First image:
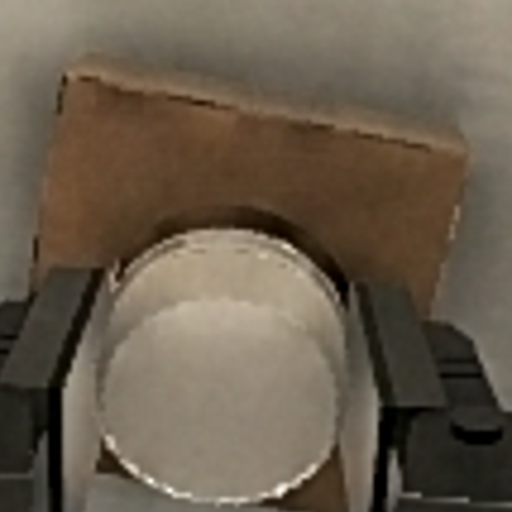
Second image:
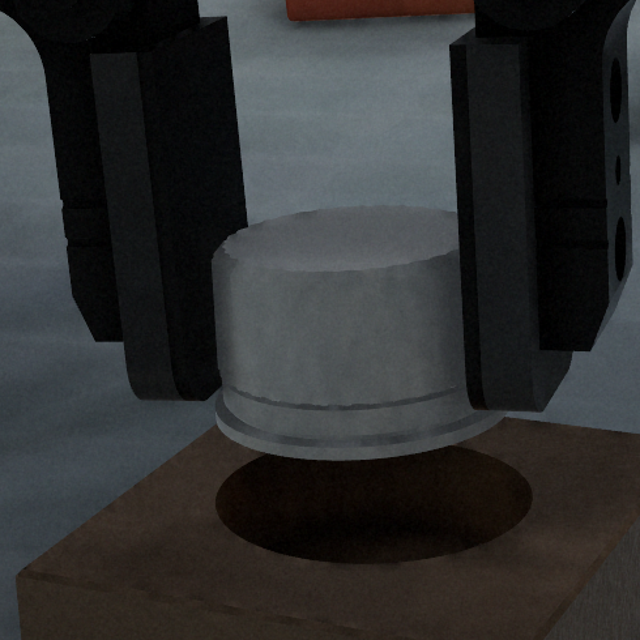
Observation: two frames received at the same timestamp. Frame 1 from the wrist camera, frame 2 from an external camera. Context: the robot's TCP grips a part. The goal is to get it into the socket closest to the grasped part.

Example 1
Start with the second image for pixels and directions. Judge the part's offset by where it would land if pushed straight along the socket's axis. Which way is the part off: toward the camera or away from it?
Toward the camera, 1 mm.
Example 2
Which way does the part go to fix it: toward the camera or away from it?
Away from the camera, 1 mm.
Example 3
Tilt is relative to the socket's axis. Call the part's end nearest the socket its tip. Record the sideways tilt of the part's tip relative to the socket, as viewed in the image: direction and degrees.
Right, 2°
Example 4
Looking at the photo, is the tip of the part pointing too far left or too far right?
It's pointing too far right.
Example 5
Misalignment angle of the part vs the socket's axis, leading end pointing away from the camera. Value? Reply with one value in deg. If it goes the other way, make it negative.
-1
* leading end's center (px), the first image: (226, 345)
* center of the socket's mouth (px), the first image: (229, 326)
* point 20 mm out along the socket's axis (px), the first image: (218, 385)
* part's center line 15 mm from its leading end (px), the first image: (222, 394)
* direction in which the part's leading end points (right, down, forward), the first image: [-0.01, -0.15, 0.99]
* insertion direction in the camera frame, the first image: [0.03, -0.14, 0.99]
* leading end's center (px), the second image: (363, 405)
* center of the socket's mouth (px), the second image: (373, 494)
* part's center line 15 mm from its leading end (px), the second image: (352, 270)
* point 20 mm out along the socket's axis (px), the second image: (366, 319)
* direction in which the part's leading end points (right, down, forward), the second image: [0.08, 0.96, 0.28]
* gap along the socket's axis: 11 mm
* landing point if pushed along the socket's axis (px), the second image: (366, 500)
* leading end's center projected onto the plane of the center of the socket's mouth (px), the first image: (232, 315)
